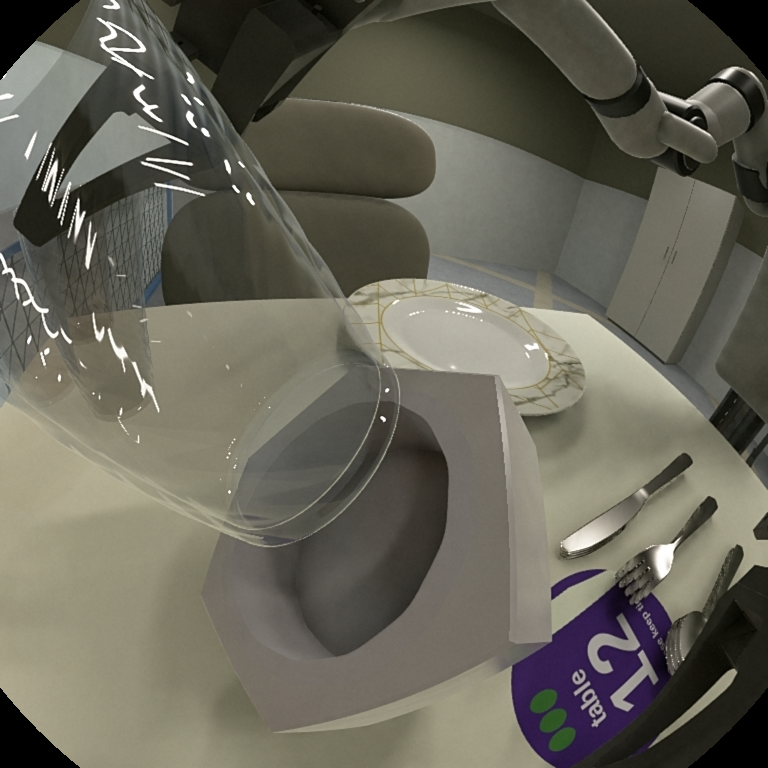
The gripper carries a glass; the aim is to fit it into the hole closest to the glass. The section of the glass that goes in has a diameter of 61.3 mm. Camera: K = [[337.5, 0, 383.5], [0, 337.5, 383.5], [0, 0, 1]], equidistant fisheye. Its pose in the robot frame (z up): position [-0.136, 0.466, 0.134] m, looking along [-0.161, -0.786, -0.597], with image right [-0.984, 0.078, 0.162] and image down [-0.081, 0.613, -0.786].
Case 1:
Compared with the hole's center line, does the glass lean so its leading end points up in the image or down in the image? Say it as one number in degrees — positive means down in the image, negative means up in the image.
+1
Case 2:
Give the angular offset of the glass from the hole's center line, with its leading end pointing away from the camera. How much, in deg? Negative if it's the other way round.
+1
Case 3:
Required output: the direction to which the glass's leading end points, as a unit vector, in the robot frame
[-0.67, -0.01, -0.74]
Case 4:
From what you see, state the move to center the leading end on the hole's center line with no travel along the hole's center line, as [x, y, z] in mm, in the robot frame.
[0.7, 17.9, -0.7]
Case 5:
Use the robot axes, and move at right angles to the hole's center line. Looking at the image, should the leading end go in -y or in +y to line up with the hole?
+y
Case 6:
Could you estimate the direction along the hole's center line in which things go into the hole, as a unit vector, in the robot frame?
[-0.69, 0.00, -0.72]
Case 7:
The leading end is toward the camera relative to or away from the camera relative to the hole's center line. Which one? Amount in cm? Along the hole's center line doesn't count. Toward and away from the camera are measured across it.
Away, 1.19 cm
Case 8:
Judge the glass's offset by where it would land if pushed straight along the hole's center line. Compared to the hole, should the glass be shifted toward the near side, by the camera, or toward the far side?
Toward the near side, 11.9 mm.
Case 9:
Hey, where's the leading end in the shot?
(303, 440)
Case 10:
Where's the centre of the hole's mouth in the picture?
(316, 516)
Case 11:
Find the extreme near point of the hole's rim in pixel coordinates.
(419, 591)
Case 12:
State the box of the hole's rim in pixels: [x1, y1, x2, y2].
[231, 401, 448, 660]
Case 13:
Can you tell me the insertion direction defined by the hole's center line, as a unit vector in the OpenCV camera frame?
[0.57, 0.62, 0.54]
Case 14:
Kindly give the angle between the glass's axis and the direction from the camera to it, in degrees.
59 deg
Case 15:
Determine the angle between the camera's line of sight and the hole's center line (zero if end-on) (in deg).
52 deg
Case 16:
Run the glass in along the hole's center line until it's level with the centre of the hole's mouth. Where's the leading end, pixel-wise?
(322, 455)
